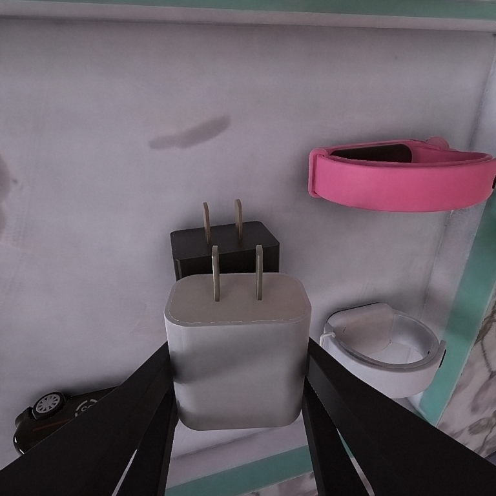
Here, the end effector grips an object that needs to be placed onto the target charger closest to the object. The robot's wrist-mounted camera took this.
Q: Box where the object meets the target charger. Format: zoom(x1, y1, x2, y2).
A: zoom(90, 200, 330, 440)
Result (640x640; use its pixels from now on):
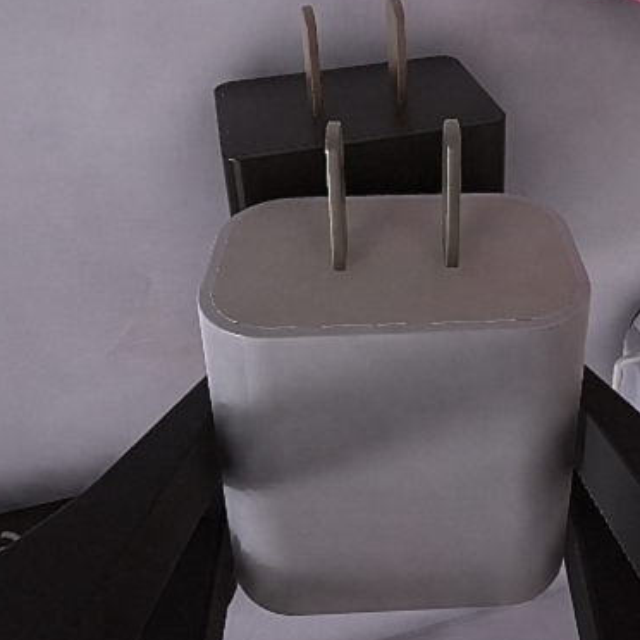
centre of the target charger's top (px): (381, 293)
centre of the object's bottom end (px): (395, 323)
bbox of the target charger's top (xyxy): [228, 122, 509, 446]
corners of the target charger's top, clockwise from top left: (228, 159), (509, 122), (499, 397), (266, 446)
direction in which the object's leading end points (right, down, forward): [-0.05, -0.42, 0.91]
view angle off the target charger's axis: 39 degrees
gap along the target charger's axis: 0.0076 m
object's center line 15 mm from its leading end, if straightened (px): (422, 398)
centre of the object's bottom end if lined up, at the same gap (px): (393, 325)
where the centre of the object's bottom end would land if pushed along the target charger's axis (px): (383, 291)
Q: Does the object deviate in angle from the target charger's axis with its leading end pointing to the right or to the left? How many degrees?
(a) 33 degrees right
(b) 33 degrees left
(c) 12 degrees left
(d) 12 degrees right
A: d
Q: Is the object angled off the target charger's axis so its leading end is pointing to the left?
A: no
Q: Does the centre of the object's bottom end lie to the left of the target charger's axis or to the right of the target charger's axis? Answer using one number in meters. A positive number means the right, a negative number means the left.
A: 0.0004
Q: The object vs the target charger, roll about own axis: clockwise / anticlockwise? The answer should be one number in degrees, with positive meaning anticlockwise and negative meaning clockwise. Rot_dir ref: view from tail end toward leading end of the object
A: -1
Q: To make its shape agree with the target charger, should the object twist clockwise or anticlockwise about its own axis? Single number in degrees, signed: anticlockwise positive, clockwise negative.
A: 1
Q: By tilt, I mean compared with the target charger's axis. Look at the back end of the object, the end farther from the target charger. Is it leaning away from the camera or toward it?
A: Toward it
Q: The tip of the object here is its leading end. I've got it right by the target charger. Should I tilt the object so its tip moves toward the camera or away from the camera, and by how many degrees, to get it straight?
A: Tip toward the camera, 4°
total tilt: 12 degrees
